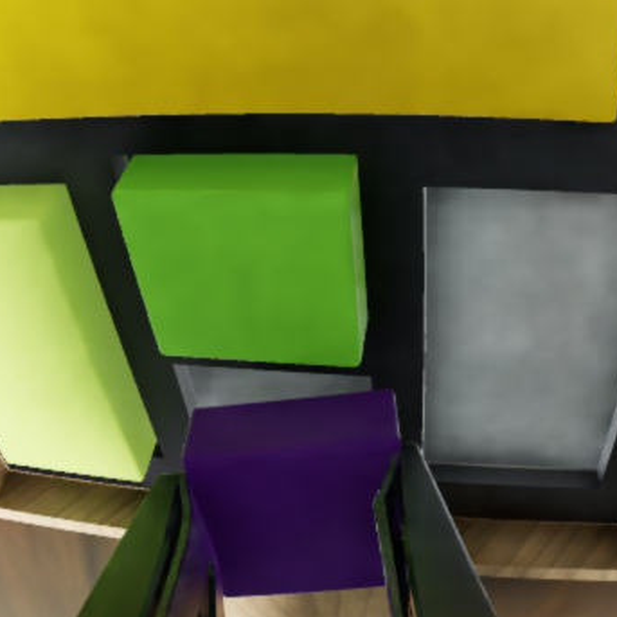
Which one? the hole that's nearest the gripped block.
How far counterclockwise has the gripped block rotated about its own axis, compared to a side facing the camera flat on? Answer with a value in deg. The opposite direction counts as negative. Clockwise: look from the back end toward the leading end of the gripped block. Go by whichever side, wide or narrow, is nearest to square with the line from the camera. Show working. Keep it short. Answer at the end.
Across its leading end, its midline runs from [211, 481] to [400, 464]
Square to the camera, that would run from [209, 469] to [400, 475]
So it's rolled about 9° counterclockwise
Final answer: 9

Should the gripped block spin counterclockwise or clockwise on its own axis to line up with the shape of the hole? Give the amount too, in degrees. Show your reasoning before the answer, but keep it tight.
Across its leading end, its midline runs from [211, 481] to [400, 464]
Matched to the hole, that would run from [210, 476] to [401, 468]
So it's rolled about 4° counterclockwise
Final answer: 4° clockwise

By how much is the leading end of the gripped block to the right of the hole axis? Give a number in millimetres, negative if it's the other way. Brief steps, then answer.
Leading end at [305, 473], hole at [281, 432]
Gap along the axis ≈ 11.4 mm
Pushed straight in, it lands at [317, 411]
Its miss has a component of 31.1 px right
Scale that way ≈ 6.49 px/mm
Offset = 31.1 / 6.49 = 4.8 mm
Final answer: 4.8

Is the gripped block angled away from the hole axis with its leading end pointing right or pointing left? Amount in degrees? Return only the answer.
6° left

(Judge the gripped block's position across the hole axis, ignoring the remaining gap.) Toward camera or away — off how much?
7.4 mm toward the camera.

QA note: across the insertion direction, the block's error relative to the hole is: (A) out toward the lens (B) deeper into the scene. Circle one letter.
A

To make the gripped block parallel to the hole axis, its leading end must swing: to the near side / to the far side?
Near side
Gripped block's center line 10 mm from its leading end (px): [303, 522]
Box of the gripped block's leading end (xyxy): [191, 385, 406, 545]
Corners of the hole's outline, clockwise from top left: [171, 363], [372, 376], [377, 491], [208, 476]
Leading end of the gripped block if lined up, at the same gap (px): [267, 492]
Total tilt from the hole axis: 17°
